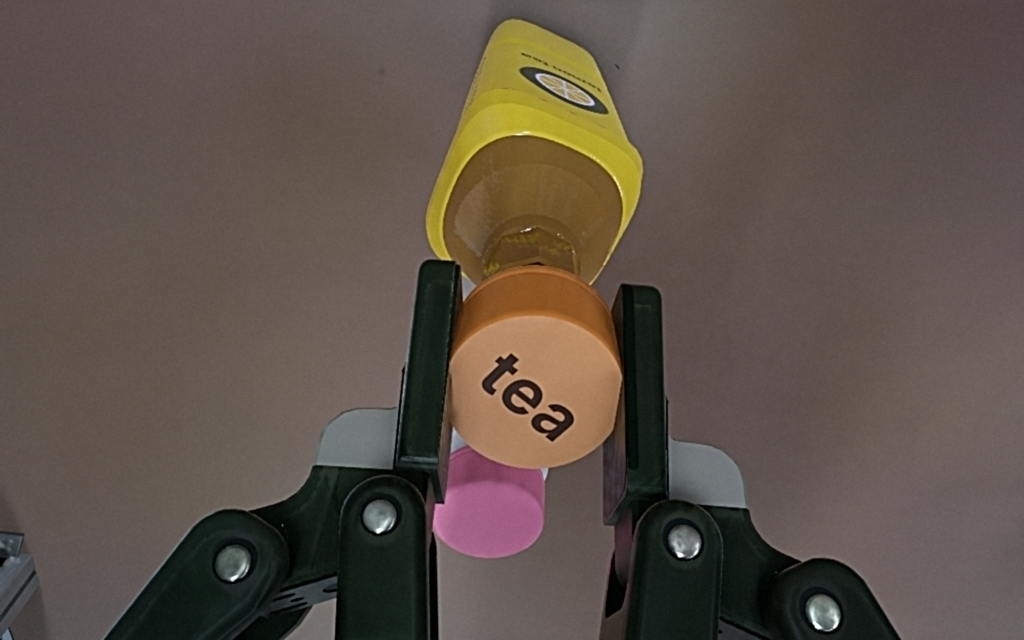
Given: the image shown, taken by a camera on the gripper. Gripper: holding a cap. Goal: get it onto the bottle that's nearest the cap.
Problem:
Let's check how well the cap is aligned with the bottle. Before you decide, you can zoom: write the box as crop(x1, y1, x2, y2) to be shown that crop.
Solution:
crop(290, 100, 740, 550)
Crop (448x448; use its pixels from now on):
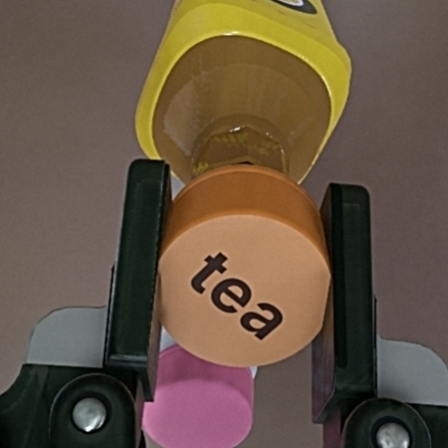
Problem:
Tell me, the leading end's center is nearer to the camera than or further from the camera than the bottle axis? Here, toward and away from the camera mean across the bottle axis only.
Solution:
Nearer
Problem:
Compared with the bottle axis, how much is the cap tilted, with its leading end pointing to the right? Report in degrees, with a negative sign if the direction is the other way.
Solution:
+1
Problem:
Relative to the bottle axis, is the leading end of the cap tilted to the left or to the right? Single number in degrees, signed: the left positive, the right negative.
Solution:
-1
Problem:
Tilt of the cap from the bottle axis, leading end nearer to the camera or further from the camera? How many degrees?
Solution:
Further, 5 degrees
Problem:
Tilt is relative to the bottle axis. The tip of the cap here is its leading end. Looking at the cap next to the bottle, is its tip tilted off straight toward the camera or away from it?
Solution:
Its tip is tilted off away from the camera.
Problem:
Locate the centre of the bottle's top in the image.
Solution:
(240, 201)
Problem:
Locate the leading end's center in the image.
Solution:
(242, 236)
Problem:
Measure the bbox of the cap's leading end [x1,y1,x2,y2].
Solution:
[163, 162, 323, 304]
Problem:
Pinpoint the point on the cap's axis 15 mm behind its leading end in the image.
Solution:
(242, 277)
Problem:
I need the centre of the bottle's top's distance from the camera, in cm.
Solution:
16.8 cm
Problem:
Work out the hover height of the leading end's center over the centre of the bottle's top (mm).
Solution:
35.2 mm
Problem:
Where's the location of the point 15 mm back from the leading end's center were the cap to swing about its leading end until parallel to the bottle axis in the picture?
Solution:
(243, 284)
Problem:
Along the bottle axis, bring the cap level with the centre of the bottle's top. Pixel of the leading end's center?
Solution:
(242, 155)
